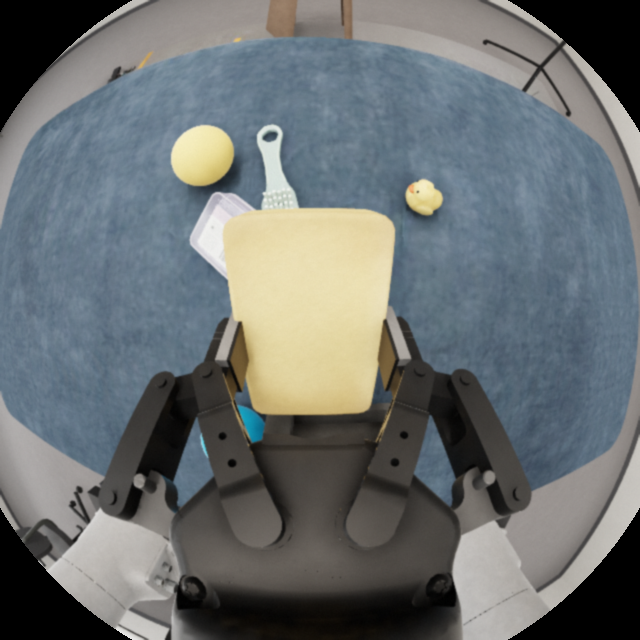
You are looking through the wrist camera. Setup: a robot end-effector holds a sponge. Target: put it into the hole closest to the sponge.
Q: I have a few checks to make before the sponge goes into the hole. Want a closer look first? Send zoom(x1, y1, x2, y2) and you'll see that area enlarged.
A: zoom(160, 160, 530, 530)
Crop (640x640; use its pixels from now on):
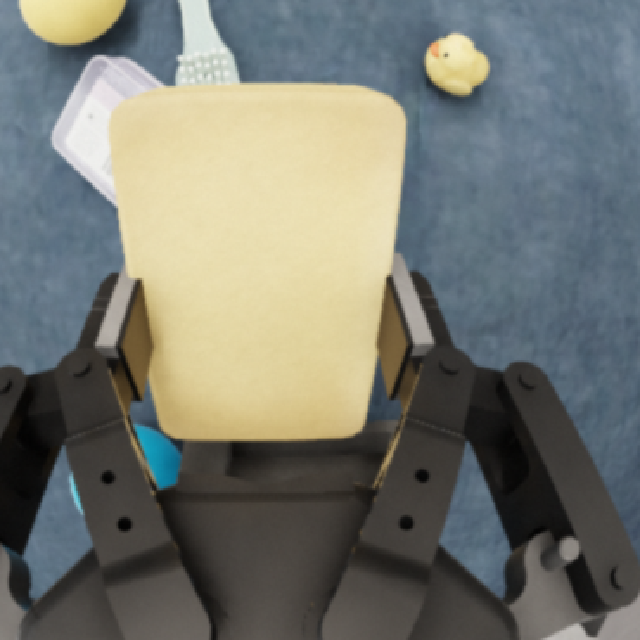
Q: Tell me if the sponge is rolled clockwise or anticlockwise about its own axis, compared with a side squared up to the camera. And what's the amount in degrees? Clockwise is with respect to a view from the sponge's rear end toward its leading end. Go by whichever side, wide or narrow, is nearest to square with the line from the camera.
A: clockwise, 0.9°
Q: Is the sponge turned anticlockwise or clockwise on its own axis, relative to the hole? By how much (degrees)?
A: anticlockwise, 0.8°
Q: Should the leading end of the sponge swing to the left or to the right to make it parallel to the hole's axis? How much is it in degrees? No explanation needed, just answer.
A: right, 0.4°
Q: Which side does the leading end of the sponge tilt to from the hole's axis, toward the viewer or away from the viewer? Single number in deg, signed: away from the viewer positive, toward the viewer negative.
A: 3.2
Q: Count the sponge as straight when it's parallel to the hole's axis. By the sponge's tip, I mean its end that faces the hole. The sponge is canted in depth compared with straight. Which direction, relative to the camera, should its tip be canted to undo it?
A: Toward the camera
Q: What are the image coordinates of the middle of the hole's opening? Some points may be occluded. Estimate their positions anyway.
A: (314, 460)
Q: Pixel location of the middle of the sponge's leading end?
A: (262, 414)
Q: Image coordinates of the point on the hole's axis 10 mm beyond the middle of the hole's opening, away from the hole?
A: (315, 444)
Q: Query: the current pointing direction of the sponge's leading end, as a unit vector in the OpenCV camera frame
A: [0.00, 0.88, 0.48]
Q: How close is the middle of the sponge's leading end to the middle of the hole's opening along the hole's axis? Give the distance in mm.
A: 28 mm
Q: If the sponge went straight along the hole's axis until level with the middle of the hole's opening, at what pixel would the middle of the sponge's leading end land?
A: (263, 462)
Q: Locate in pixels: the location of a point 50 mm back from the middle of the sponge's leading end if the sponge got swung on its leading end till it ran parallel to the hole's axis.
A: (259, 293)
